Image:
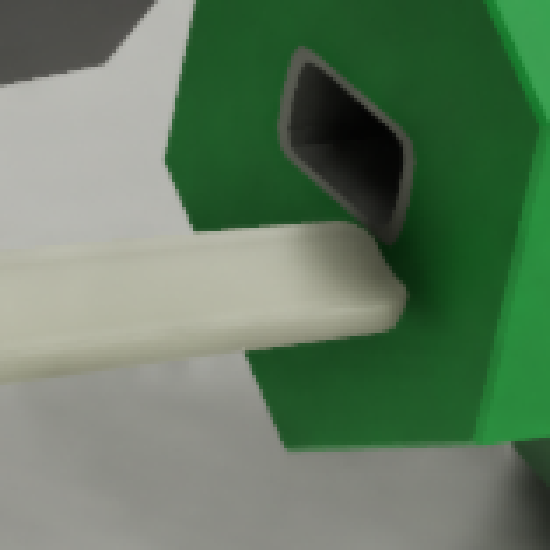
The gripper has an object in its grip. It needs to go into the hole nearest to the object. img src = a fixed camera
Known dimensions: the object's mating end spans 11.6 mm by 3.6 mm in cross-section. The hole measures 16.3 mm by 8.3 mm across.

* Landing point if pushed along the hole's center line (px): (392, 273)
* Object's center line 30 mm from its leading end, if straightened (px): (60, 313)
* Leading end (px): (385, 273)
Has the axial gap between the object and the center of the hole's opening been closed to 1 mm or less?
Yes
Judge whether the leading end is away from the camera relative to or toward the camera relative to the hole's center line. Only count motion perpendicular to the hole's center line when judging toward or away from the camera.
Toward
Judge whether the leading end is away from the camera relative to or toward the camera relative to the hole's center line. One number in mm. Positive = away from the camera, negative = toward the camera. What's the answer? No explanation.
-5
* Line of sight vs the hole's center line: 57 deg
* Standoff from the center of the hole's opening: 1 mm
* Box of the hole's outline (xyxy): [289, 63, 402, 227]
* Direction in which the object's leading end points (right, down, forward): [0.83, -0.08, 0.55]
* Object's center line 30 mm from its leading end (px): (54, 311)
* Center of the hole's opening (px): (345, 144)
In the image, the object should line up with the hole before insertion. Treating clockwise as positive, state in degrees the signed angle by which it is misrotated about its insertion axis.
+16°
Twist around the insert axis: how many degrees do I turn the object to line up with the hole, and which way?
16°, counterclockwise
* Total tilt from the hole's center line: 2 deg
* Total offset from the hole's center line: 11 mm
